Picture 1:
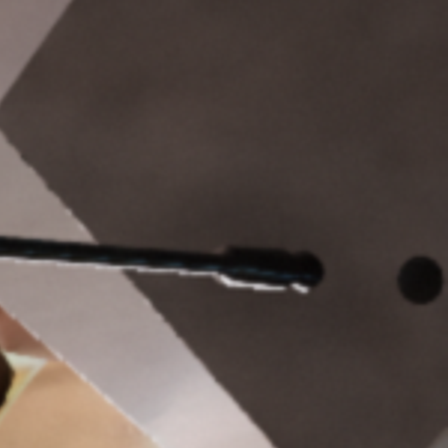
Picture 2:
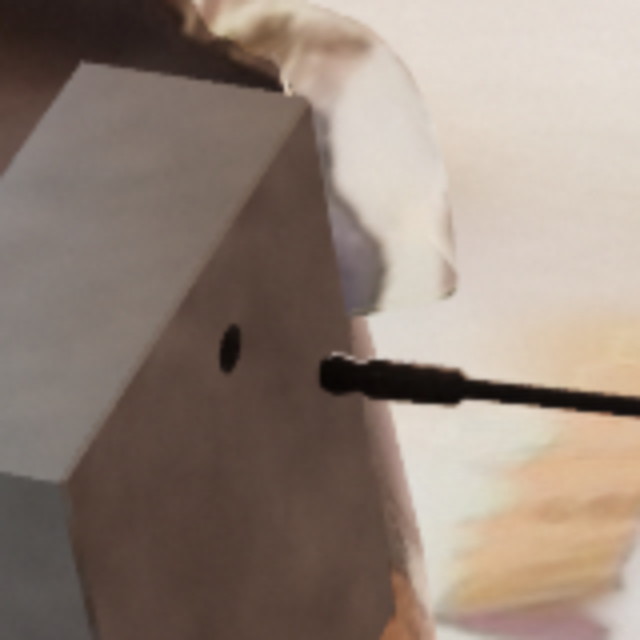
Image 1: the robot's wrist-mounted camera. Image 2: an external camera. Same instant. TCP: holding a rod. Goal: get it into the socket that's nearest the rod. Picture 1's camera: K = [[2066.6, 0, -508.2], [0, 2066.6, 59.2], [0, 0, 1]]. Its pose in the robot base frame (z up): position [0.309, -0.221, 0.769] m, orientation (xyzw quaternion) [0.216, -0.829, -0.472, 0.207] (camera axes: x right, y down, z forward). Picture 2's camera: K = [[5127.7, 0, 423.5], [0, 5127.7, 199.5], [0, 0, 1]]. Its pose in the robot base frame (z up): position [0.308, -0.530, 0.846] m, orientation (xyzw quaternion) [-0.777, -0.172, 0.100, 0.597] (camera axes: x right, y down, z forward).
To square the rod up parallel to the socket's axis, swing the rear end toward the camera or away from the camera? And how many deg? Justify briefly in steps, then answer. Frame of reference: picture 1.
If it were straight, the rod would be seen about 35° from end-on
It's seen about 34° from end-on
Its rear end leans 35 - 34 = 1° toward the camera, so its leading end points away from the camera
=> 1° away
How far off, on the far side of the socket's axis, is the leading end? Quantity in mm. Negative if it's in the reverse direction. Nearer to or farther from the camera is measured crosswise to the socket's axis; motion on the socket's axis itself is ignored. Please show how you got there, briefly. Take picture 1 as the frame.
Picture 1: leading end at (313, 271), socket at (420, 280)
Picture 2: leading end at (320, 372), socket at (230, 349)
Let g be the gap along the axis, d the offset away from picture 1's camera, and s the offset downward in picture 1
s ≈ 1.0 mm
In picture 1 it looks 9.3 mm out along the axis: 0.53 g + 0.85 d = 9.3
In picture 2 it looks 8.5 mm out along the axis: 0.92 g + 0.38 d + 0.09 s = 8.5
Solving: g = 6.2 mm, d = 7.1 mm
=> +7.1
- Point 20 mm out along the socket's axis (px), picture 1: (291, 256)
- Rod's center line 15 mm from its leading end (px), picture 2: (473, 389)
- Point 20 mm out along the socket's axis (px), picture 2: (433, 384)
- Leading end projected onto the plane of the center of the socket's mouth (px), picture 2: (258, 361)
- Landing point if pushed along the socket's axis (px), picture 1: (351, 278)
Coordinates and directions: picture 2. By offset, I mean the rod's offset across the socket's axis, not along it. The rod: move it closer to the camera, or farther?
Closer
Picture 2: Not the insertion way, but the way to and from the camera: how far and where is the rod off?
7.1 mm too far from the camera
